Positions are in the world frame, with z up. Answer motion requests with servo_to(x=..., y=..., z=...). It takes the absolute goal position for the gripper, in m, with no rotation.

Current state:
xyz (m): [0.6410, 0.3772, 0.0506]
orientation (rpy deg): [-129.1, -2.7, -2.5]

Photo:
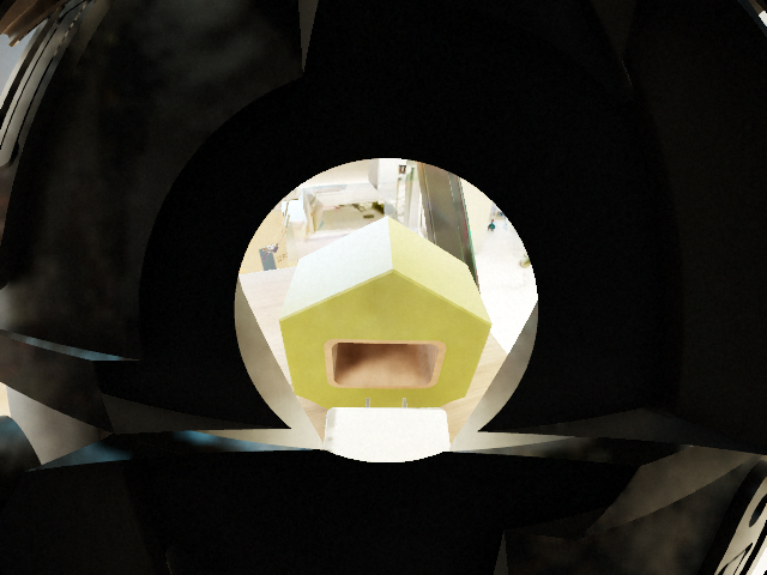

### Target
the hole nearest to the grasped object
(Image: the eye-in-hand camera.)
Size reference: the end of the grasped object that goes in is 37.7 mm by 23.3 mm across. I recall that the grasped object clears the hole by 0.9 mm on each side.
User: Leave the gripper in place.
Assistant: servo_to(x=0.6410, y=0.3772, z=0.0506)
